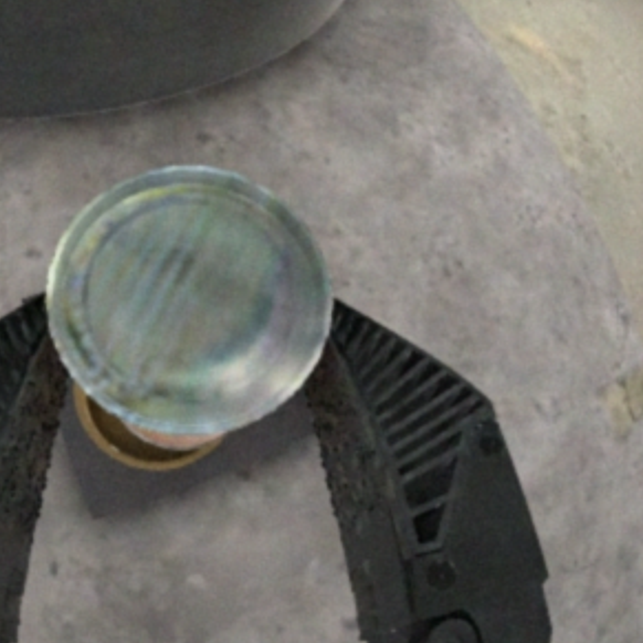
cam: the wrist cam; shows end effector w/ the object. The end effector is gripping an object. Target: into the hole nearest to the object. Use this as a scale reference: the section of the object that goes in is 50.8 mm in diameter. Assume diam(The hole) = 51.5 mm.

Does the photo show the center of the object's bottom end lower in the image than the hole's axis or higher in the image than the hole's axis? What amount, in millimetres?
higher, 3.7 mm
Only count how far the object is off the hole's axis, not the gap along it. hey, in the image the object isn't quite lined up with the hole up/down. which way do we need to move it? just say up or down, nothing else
down
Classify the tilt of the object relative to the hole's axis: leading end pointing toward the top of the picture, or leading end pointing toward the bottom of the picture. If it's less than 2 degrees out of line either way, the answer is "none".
none
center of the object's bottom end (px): (181, 376)
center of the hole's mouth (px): (156, 386)
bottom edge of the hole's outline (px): (155, 462)
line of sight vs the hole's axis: 9 degrees
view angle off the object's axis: 10 degrees
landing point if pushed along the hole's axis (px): (181, 376)
